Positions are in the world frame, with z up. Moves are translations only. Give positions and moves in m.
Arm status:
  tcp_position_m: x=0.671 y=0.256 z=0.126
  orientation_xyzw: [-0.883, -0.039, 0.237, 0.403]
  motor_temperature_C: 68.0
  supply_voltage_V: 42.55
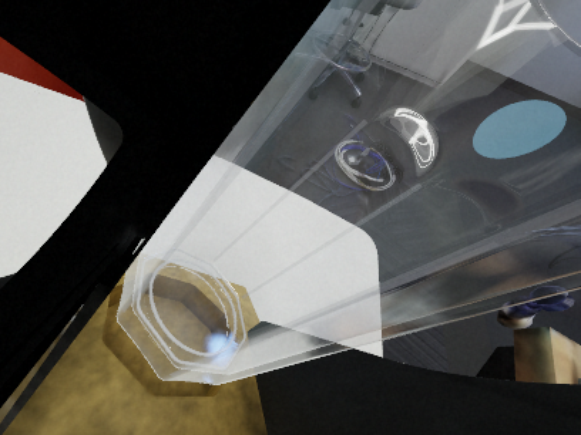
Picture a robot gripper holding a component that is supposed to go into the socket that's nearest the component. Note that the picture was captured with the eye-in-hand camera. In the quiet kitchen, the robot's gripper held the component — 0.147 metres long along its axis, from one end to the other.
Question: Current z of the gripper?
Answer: 0.126
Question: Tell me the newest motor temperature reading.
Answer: 68.0 C
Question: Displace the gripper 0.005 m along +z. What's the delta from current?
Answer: x=0.000 y=0.000 z=0.005
